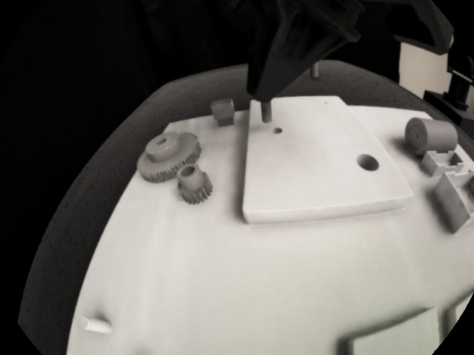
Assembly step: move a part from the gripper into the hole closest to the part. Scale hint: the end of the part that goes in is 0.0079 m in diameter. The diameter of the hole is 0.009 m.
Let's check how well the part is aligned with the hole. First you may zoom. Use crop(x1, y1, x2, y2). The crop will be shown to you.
crop(210, 70, 310, 170)
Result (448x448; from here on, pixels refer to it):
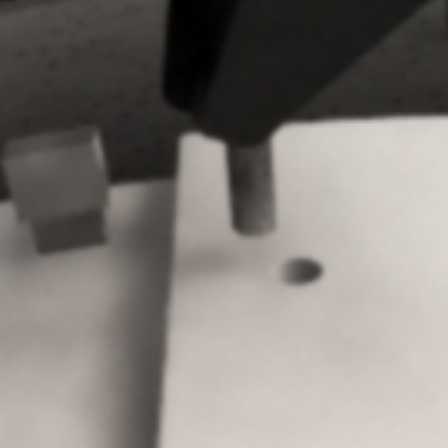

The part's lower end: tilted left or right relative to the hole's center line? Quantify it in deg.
left, 2°

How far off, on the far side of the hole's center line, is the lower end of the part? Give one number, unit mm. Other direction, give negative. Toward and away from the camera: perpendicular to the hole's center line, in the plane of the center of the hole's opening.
3.7

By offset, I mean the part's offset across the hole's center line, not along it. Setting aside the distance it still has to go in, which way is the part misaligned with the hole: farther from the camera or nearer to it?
Farther

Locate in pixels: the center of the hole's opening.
(297, 270)

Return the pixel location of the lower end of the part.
(254, 227)

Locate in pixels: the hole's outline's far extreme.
(295, 258)

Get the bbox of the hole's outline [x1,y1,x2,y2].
[272, 258, 322, 283]

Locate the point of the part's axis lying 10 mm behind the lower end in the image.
(250, 175)

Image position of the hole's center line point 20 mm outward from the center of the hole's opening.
(289, 167)

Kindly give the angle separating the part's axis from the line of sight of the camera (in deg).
63°

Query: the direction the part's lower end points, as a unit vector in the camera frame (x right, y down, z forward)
[0.15, 0.71, 0.69]

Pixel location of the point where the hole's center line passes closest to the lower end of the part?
(294, 234)

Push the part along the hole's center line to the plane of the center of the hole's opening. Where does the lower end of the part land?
(257, 262)

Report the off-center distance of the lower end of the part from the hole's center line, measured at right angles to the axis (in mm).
7.8 mm
